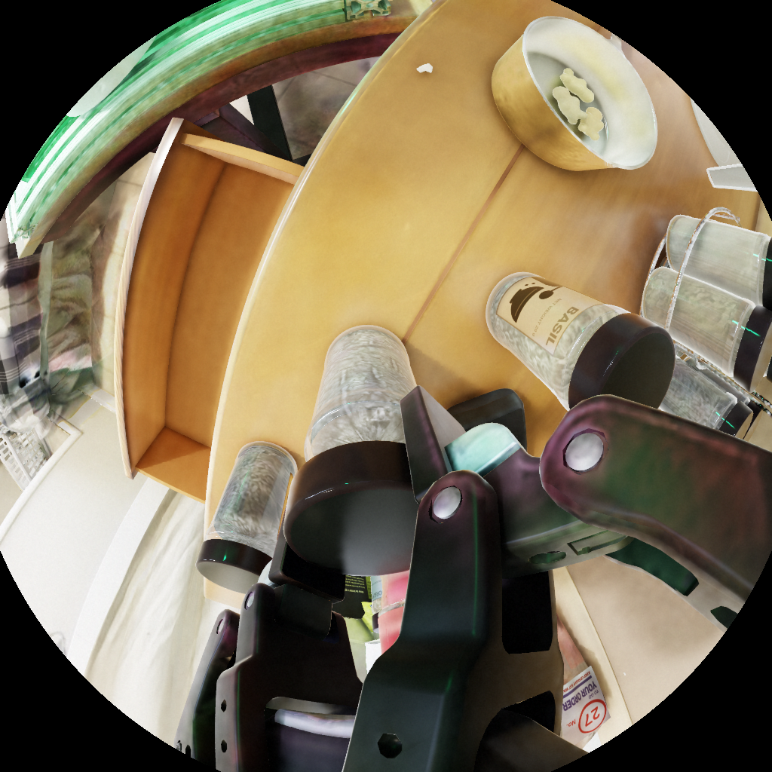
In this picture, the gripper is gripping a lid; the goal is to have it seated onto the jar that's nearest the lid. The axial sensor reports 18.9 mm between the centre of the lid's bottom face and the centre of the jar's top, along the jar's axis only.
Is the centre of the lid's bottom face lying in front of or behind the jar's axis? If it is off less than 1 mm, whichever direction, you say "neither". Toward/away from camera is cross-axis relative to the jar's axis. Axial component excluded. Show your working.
Leading end at (372, 502), jar at (371, 459)
Gap along the axis ≈ 18.9 mm
Pushed straight on, it lands at (369, 455)
Its miss has a component of 4.6 px toward the viewer
Scale that way ≈ 2.22 px/mm
Offset = 4.6 / 2.22 = 2.1 mm
So: In front

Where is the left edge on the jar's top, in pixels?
(304, 461)

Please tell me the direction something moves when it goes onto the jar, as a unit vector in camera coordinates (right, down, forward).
[-0.08, -0.49, 0.87]

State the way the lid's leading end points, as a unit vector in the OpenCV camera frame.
[-0.09, -0.48, 0.87]

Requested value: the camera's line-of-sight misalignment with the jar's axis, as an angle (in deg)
44

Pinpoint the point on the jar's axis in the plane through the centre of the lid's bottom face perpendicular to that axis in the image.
(374, 506)
